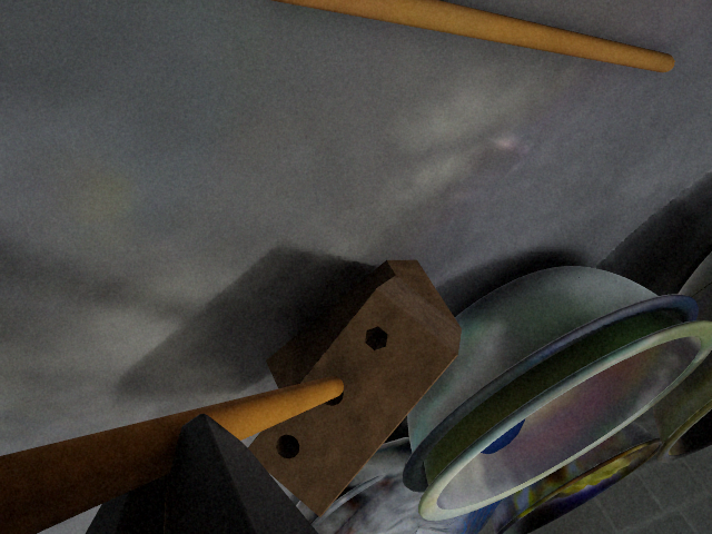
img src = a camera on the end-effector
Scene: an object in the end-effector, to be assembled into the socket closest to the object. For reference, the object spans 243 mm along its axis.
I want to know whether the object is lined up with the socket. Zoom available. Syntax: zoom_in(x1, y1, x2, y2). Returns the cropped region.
zoom_in(280, 330, 400, 450)
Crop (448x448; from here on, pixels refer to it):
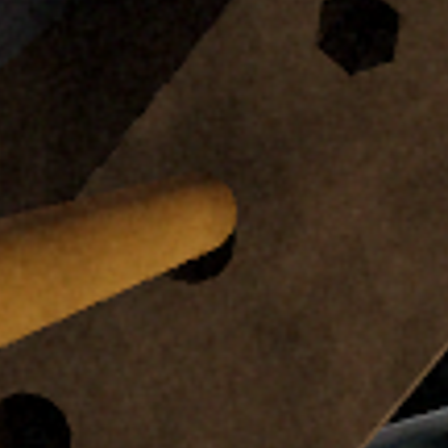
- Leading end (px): (202, 210)
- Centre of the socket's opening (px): (189, 237)
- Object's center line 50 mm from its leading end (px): (55, 261)
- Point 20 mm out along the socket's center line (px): (135, 302)
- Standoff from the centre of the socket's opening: 3 mm
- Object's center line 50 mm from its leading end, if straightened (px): (42, 396)
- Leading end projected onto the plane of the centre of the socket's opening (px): (209, 201)
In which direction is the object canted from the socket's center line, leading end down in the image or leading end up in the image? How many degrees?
Down, 10°
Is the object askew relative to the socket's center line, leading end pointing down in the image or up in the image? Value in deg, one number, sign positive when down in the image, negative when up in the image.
10
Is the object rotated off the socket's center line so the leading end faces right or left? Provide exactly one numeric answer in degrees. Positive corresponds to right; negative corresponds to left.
-1
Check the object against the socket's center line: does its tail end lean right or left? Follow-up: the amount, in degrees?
Right, 1°
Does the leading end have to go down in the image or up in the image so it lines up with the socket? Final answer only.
Down
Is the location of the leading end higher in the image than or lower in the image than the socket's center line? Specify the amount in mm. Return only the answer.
Higher, 3 mm
